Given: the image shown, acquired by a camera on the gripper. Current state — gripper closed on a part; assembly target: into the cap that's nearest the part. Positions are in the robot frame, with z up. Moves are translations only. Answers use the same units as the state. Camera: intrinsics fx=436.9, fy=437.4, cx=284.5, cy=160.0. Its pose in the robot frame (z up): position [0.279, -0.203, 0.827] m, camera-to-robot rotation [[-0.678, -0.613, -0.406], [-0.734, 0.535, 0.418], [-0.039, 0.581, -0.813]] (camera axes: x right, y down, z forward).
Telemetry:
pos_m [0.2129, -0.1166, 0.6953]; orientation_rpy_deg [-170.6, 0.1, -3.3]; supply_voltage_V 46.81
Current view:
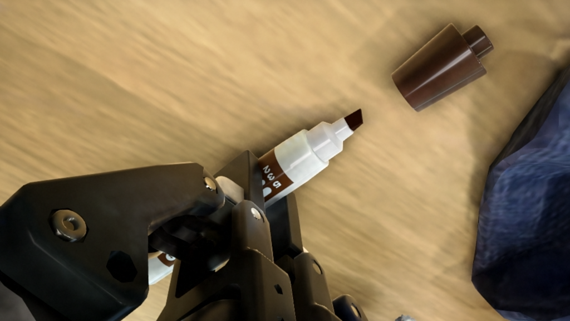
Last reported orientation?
[-170.6, 0.1, -3.3]
